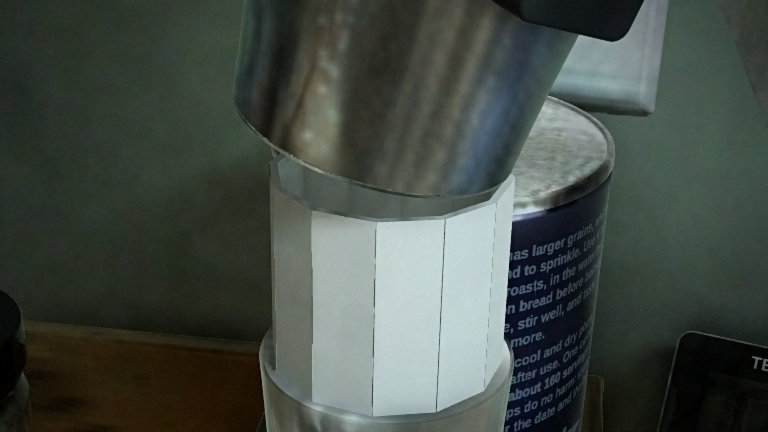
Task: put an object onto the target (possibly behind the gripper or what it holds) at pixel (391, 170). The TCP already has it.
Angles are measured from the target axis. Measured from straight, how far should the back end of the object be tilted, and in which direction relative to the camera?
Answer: 3°, away from the camera
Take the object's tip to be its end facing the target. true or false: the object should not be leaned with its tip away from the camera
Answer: true
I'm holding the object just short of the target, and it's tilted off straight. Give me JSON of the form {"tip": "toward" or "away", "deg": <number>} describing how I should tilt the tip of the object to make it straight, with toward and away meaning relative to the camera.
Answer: {"tip": "toward", "deg": 3}
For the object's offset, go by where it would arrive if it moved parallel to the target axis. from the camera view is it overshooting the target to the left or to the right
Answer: to the left
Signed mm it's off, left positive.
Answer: 3 mm
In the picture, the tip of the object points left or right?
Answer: left
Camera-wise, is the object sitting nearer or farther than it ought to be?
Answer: nearer
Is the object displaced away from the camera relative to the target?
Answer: No
